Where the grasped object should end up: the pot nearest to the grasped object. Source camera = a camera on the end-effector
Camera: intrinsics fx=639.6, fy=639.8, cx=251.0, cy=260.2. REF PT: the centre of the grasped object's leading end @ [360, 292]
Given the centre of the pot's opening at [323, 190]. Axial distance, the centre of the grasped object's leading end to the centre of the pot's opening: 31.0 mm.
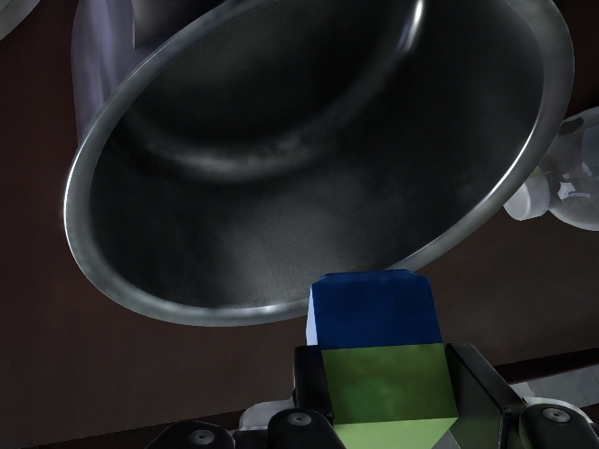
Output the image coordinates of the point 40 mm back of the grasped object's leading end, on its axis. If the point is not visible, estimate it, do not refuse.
[381, 427]
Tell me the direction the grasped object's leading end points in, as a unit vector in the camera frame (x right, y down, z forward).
[-0.05, -0.86, 0.50]
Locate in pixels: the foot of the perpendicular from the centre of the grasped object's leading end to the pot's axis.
[360, 273]
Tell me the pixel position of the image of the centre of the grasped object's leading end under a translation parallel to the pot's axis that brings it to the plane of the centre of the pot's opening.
[325, 211]
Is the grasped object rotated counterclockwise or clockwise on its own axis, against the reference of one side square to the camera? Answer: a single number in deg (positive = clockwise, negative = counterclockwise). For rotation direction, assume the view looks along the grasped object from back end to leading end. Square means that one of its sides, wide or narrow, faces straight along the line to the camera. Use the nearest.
+11
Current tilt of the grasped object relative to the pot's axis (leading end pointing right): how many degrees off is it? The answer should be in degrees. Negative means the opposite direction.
+13
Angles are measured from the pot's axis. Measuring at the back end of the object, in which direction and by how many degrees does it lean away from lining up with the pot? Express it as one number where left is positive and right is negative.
+13°
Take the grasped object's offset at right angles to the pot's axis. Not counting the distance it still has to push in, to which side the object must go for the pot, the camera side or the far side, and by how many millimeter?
To the camera side, 11.1 mm.
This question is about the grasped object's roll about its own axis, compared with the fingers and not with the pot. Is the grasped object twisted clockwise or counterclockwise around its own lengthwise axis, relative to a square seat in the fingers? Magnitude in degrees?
Counterclockwise, 1 degree
